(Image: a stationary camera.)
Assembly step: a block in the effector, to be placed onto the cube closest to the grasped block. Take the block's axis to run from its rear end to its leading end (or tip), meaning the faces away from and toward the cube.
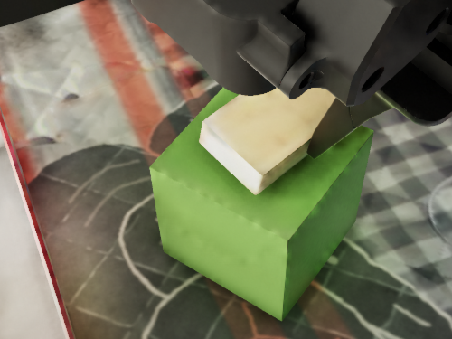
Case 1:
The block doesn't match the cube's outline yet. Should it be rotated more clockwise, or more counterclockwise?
It should be rotated more counterclockwise.
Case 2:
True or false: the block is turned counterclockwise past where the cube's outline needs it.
False
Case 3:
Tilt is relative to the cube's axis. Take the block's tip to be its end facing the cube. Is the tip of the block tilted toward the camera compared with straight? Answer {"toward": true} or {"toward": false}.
{"toward": false}
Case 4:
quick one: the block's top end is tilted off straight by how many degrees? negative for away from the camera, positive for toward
+6°
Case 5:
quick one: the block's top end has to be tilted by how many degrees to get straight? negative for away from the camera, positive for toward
-6°
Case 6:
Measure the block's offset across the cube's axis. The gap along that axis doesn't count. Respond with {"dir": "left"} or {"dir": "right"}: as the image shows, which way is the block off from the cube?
{"dir": "right"}
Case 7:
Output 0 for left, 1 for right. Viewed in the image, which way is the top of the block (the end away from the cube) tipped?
1
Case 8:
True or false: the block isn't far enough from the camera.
False
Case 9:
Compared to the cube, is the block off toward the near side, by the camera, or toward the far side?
Toward the far side, 6.6 mm.
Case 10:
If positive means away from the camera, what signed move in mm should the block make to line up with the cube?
-6.6 mm
